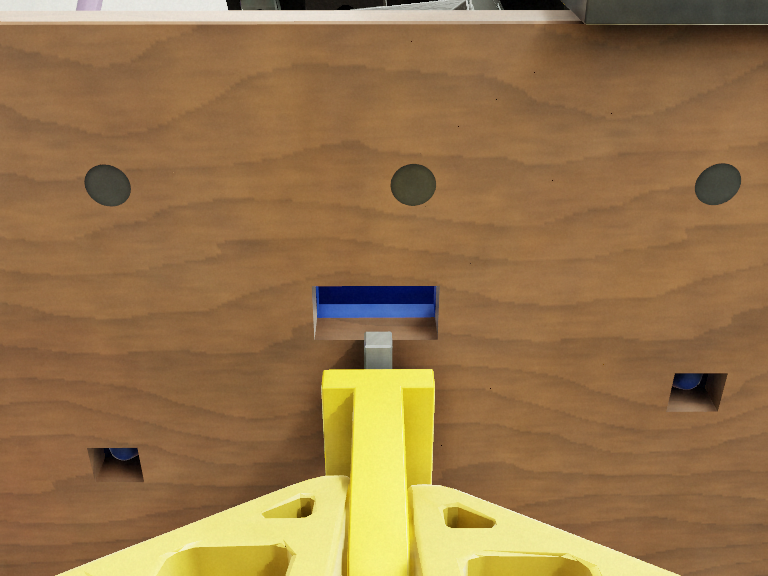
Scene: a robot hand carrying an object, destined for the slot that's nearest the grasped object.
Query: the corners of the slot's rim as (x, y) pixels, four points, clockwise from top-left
[312, 286], [439, 286], [437, 338], [315, 338]
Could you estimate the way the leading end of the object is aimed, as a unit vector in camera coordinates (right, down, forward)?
[-0.01, -0.50, 0.86]
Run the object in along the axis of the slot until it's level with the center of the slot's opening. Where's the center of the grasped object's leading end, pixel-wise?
[378, 372]
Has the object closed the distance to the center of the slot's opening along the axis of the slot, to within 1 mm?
yes
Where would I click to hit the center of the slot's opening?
[375, 313]
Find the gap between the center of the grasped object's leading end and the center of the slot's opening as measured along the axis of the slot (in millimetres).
0.7
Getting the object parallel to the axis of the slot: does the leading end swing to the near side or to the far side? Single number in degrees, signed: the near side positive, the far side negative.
1
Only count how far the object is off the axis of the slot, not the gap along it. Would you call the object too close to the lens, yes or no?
No
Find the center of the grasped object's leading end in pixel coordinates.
[378, 375]
